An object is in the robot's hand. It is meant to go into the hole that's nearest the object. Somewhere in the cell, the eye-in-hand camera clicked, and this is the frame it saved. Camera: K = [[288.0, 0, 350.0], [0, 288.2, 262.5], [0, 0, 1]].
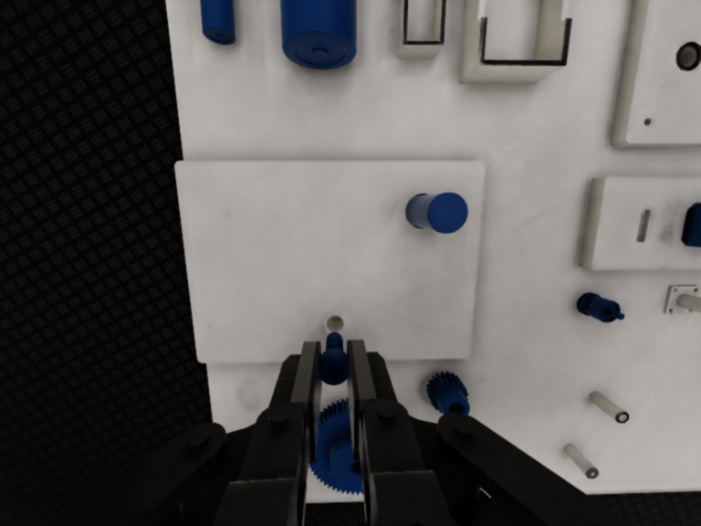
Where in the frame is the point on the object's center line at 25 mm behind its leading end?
(334, 367)

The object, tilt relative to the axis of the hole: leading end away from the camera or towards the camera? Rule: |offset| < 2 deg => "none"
none

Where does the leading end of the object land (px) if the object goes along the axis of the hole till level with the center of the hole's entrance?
(335, 326)

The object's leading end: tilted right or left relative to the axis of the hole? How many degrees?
Left, 1.1 deg

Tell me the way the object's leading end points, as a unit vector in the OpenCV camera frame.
[-0.05, -0.19, 0.98]

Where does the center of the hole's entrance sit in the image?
(335, 323)

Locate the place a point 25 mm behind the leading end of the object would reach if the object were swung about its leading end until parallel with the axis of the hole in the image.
(332, 368)

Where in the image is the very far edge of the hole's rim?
(334, 331)

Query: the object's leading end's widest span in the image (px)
16 px

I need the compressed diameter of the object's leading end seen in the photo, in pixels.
15 px

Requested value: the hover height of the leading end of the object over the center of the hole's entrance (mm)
15.3 mm

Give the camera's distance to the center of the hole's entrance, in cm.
15.9 cm

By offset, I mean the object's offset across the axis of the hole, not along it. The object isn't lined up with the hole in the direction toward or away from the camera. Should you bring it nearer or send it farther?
Nearer

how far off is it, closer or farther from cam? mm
farther, 1.6 mm

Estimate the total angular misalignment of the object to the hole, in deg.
1.2 deg
